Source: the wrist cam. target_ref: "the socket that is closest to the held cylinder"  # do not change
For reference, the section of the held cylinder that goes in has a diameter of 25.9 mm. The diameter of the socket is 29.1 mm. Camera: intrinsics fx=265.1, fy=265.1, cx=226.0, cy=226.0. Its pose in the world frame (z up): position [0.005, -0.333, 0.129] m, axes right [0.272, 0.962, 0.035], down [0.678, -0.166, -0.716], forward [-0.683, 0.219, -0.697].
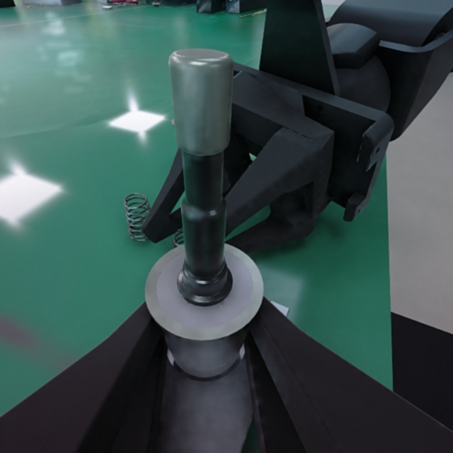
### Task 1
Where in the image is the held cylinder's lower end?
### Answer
(206, 339)

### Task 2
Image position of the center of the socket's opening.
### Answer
(206, 336)

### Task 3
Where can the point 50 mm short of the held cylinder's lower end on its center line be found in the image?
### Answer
(204, 234)

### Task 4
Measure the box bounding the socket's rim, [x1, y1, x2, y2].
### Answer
[165, 299, 246, 381]

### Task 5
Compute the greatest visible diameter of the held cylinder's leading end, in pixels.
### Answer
72 px

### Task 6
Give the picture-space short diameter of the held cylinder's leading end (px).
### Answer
69 px

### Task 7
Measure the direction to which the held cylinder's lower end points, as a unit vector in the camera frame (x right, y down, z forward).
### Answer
[-0.04, 0.74, 0.67]

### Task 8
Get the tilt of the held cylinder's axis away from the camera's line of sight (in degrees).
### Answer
24.8 degrees

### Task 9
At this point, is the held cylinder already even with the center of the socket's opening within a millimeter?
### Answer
no

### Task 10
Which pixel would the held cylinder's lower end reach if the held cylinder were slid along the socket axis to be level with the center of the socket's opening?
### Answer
(206, 343)

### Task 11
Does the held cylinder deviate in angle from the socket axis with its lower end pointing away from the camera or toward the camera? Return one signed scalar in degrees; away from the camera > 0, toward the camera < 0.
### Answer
-2.0

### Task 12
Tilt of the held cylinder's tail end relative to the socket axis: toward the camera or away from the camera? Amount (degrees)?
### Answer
away, 2.0 degrees

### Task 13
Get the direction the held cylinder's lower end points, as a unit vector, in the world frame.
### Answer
[0.03, -0.02, -1.00]

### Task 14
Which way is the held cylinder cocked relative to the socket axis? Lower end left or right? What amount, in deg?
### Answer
left, 0.7 degrees

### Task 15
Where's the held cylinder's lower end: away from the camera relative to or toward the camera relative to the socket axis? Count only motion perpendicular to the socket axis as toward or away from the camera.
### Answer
toward

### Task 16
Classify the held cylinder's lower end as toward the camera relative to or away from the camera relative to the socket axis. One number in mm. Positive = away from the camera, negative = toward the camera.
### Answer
-2.4

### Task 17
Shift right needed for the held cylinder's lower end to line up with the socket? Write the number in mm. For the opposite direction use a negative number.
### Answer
0.2

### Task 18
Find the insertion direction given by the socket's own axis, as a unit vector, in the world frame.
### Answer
[0.00, 0.00, -1.00]

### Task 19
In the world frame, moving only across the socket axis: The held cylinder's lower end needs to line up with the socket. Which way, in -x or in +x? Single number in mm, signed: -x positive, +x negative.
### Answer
2.3
